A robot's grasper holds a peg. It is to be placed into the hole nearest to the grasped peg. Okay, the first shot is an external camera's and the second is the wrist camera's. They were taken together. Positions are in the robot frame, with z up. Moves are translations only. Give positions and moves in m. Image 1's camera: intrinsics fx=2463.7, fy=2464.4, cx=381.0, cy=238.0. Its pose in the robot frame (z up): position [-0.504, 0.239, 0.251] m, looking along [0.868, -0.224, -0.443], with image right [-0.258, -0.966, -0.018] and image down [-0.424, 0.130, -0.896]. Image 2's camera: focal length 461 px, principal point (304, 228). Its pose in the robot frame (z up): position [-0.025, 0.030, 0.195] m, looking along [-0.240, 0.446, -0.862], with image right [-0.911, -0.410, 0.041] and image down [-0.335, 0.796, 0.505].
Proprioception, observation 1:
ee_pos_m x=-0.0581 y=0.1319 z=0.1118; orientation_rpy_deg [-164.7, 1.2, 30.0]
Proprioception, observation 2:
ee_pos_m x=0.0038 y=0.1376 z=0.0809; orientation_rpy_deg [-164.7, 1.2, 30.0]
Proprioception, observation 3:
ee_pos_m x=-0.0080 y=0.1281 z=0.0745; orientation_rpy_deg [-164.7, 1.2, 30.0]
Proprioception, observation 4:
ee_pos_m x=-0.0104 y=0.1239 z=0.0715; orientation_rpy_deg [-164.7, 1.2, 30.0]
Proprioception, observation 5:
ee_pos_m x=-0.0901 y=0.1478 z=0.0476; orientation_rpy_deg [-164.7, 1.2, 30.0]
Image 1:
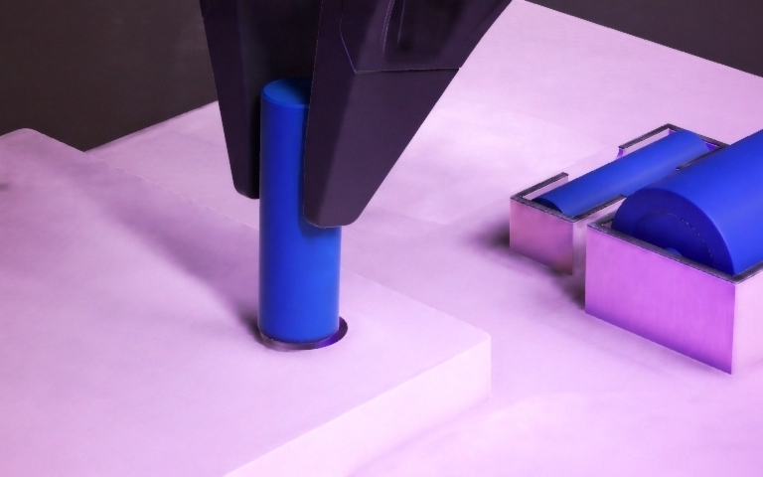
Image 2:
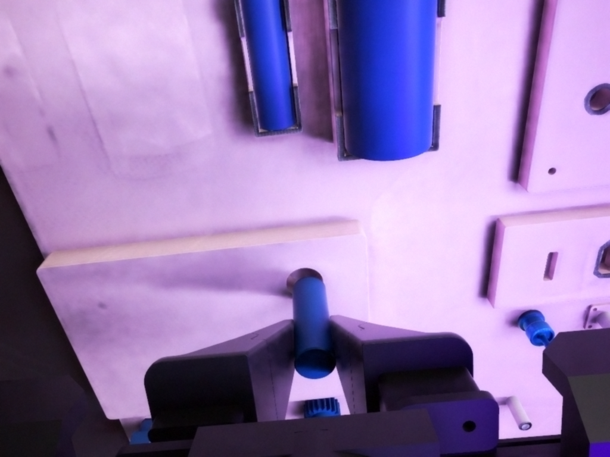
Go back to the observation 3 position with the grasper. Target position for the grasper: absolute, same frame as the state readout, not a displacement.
x=-0.0080 y=0.1281 z=0.0745
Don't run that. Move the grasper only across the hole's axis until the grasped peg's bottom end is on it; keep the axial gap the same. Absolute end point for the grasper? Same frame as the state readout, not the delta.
x=-0.0872 y=0.1461 z=0.0476
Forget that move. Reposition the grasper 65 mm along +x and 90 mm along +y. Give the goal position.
x=-0.0251 y=0.2378 z=0.0476
